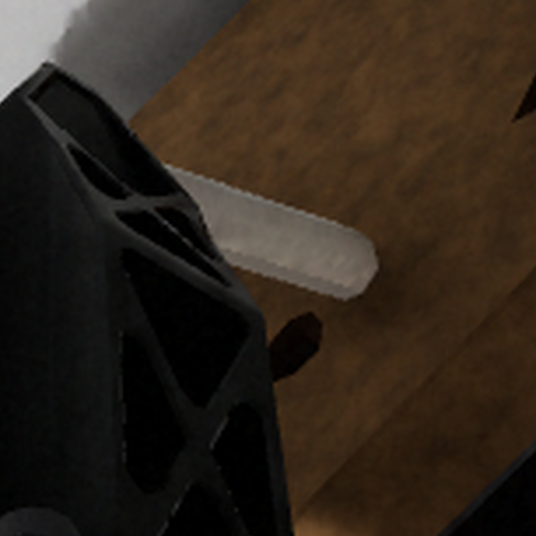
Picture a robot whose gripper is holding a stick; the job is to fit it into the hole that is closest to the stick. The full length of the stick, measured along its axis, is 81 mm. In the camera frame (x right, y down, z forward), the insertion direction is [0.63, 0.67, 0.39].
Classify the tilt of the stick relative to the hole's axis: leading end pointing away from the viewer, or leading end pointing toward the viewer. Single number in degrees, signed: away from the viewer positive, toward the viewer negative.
17
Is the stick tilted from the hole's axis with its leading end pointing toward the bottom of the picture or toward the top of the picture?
Up
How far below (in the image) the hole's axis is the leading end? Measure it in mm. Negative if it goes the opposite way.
-10.2
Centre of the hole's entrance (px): [292, 346]
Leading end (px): [352, 265]
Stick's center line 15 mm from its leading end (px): [251, 232]
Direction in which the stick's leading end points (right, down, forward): [0.69, 0.33, 0.65]
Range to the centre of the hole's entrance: 23.9 cm
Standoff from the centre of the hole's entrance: 1.9 mm
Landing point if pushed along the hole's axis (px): [363, 276]
